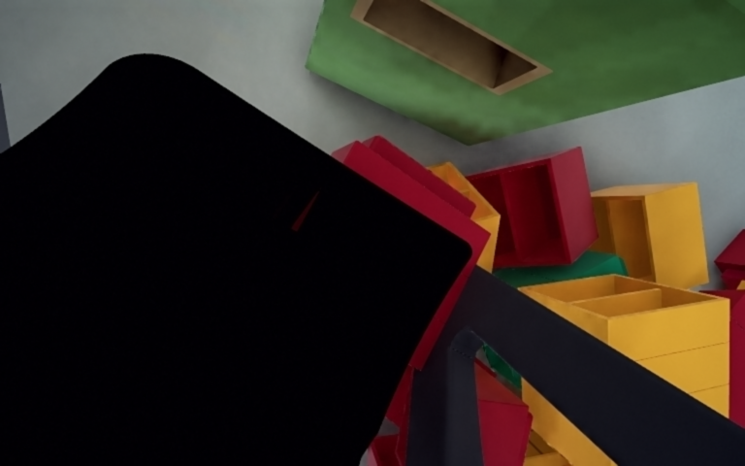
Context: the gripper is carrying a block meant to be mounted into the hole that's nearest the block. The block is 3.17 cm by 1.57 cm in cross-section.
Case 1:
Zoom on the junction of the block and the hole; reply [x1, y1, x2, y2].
[330, 0, 720, 390]
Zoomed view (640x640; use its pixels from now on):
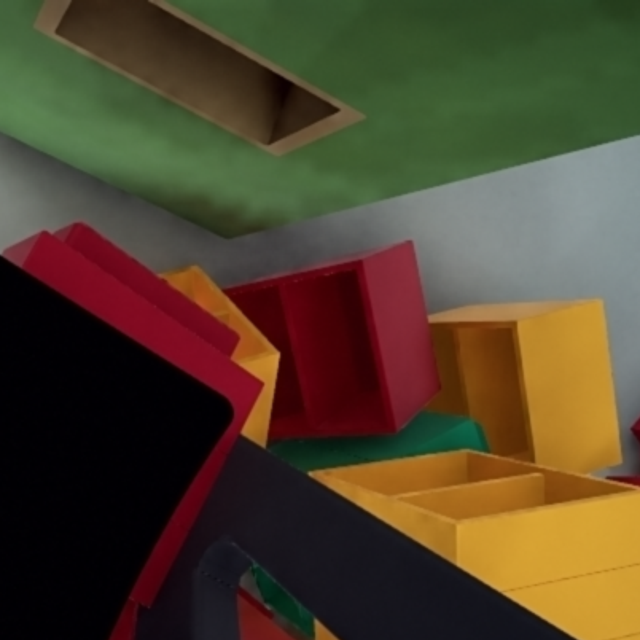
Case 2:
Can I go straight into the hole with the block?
Not yet. Swing the block's rear end 8° right and 7° away from the camera, pivoting on its leading end. Twist it 5° counterclockwise, as seen from its rear end. Shift the block 4 mm left. Then guide it straight in.
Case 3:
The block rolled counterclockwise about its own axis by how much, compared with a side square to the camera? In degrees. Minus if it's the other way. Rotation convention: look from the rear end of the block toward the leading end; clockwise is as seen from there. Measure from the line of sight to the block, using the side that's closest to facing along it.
-21
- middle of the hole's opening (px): (191, 69)
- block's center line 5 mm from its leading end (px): (129, 318)
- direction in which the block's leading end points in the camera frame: [0.48, -0.87, 0.13]
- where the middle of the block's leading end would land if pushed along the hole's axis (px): (225, 83)
